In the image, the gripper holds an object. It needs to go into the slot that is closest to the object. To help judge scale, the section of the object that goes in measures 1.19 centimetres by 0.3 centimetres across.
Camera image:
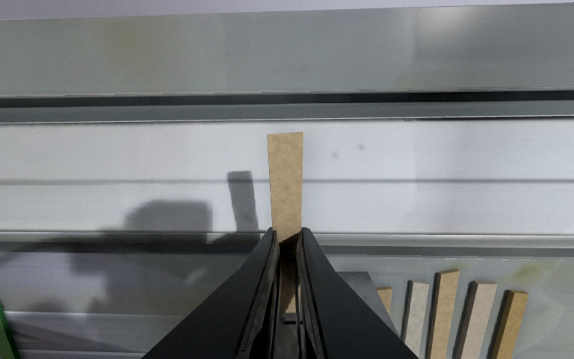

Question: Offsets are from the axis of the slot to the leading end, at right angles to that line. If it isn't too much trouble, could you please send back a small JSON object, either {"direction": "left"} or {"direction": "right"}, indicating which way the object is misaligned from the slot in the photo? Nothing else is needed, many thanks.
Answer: {"direction": "left"}
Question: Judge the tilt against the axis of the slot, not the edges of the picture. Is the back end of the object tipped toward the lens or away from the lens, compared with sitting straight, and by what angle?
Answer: Toward the lens, 7°
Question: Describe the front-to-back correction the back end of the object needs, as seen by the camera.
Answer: Leaning away from the camera
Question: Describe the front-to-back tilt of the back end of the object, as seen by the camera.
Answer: Leaning toward the camera
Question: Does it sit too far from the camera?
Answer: Yes.
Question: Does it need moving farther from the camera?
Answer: No.
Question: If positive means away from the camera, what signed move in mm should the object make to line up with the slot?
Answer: -3.7 mm
